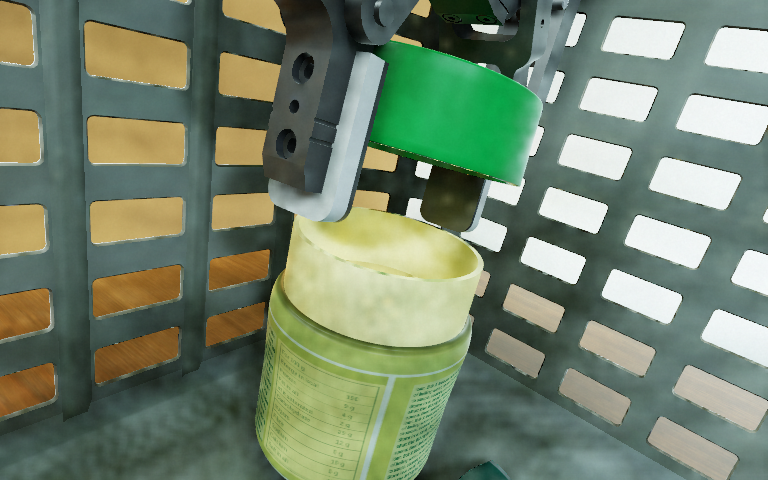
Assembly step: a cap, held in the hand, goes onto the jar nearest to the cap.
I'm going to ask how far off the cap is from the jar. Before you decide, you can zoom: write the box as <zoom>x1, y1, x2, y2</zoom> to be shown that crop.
<zoom>210, 10, 550, 350</zoom>
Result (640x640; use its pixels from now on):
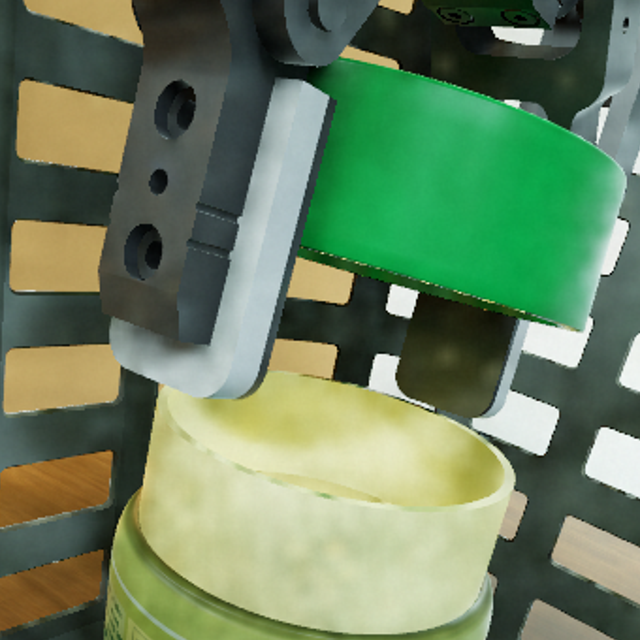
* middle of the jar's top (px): [338, 428]
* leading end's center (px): [371, 274]
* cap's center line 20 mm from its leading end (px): [407, 148]
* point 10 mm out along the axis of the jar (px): [351, 373]
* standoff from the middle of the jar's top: 26.6 mm
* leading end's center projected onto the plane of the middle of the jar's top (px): [334, 427]
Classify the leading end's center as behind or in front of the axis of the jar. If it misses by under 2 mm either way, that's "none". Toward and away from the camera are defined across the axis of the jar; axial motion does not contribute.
none
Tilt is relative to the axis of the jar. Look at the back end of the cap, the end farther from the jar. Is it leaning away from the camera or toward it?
Away
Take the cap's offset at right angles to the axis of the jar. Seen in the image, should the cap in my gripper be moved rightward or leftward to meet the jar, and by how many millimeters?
Rightward, 0.7 mm
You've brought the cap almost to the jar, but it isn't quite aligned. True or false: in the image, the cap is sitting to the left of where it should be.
True
